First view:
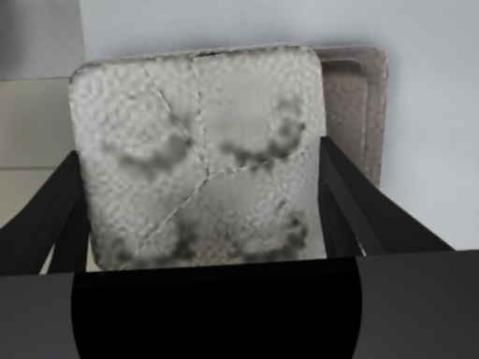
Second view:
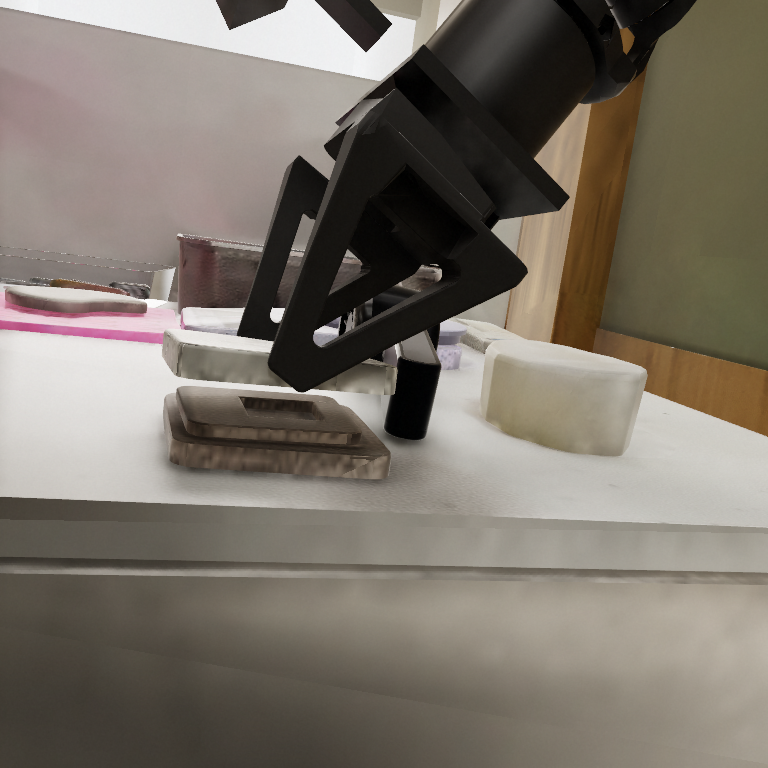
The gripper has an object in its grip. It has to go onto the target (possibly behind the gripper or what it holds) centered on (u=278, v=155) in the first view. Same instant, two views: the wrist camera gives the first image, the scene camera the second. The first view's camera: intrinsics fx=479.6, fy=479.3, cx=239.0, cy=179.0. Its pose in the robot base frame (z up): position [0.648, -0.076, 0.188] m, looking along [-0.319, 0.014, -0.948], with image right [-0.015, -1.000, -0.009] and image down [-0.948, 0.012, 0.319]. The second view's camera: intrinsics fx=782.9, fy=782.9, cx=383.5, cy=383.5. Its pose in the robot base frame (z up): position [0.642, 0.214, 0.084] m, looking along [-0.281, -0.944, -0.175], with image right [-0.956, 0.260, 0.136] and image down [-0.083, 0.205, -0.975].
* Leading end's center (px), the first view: (204, 168)
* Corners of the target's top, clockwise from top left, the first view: (187, 64), (372, 61), (360, 236), (195, 237)
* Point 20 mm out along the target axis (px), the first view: (282, 171)
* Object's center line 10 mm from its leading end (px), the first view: (204, 177)
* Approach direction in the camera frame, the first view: [0.01, -0.32, 0.95]
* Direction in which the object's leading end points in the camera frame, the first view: [-0.07, -0.32, 0.95]
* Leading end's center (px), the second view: (278, 373)
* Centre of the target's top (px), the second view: (266, 406)
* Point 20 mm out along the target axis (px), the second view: (271, 356)
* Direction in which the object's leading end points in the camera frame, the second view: [-0.11, 0.99, 0.10]
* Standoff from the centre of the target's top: 18.3 mm
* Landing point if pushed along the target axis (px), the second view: (272, 422)
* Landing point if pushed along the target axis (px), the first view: (208, 153)
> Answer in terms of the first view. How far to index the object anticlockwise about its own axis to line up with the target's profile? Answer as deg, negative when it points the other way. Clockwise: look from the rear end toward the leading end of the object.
-4
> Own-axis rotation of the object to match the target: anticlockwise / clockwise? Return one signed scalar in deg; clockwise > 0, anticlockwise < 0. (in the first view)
4
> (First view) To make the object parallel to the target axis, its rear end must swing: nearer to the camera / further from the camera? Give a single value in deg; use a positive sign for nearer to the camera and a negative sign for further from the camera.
0
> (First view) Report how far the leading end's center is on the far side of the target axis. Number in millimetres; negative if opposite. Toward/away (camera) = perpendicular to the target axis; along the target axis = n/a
-0.4
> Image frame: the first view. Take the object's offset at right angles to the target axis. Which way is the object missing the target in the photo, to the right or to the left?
It's missing it to the left.
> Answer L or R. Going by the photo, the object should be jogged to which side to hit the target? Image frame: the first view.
R
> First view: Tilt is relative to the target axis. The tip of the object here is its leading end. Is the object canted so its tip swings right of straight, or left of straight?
Left
